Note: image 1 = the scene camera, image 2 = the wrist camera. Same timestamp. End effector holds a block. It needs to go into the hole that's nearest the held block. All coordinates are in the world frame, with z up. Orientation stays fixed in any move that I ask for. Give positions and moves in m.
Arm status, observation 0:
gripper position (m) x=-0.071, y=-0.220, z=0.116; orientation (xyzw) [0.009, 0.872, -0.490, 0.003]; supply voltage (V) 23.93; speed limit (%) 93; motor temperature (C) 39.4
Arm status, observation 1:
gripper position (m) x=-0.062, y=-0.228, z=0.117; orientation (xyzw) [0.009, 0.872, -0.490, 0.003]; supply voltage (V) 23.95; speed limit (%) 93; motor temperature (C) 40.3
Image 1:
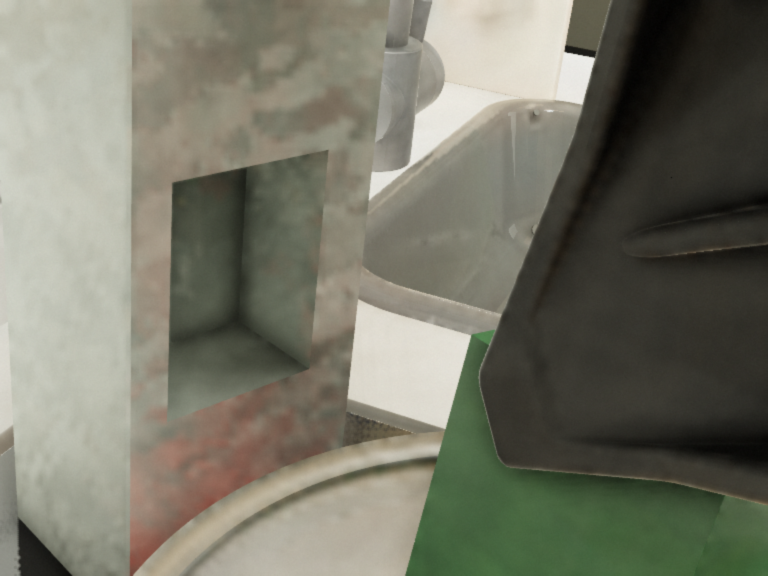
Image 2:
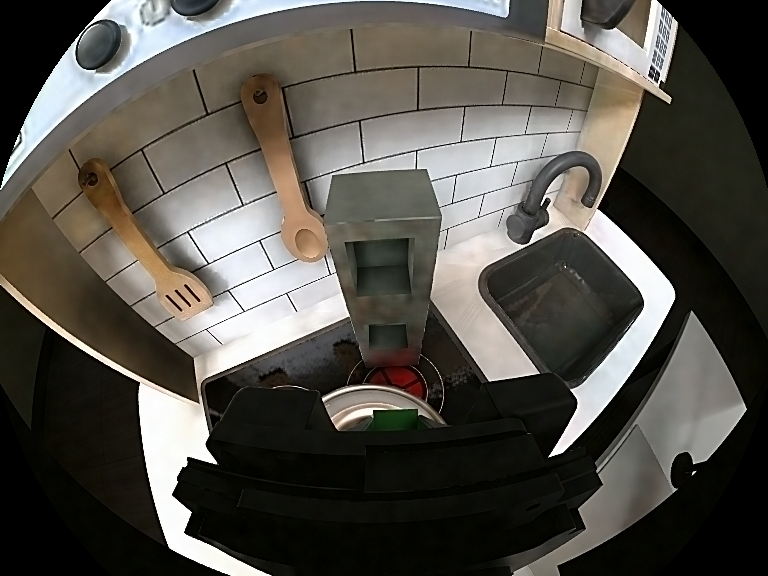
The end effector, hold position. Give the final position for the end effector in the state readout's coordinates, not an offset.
x=-0.062, y=-0.228, z=0.117
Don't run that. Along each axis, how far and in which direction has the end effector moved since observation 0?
x=0.009, y=-0.008, z=0.001
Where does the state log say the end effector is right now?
x=-0.062, y=-0.228, z=0.117
